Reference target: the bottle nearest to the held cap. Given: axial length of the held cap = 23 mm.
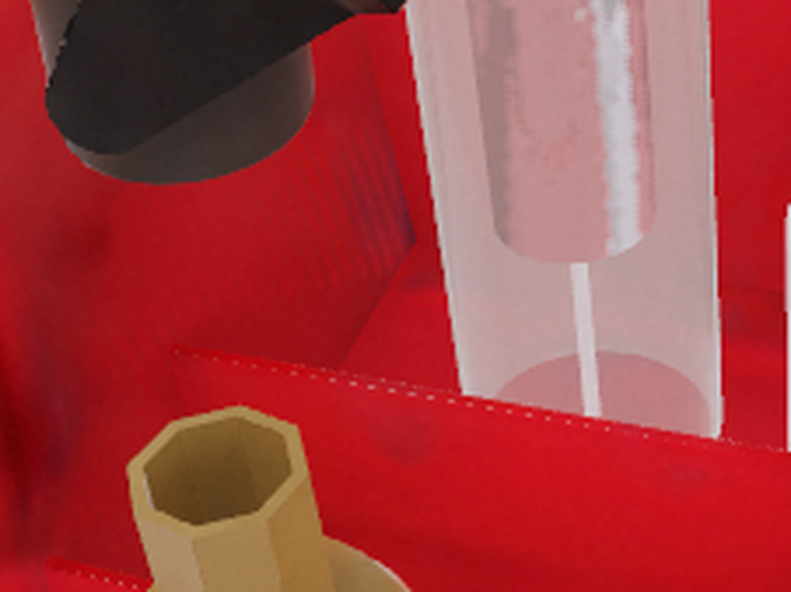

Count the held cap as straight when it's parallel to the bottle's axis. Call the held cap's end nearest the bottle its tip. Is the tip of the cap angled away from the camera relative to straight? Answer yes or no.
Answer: yes
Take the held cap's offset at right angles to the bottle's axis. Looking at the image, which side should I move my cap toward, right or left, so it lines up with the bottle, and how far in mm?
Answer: Left, 5 mm
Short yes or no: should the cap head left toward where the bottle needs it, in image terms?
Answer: Yes
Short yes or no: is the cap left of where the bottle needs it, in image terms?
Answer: No
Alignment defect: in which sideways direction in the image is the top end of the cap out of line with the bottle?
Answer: Right
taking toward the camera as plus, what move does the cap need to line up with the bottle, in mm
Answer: +9 mm
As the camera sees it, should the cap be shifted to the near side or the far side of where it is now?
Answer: the near side
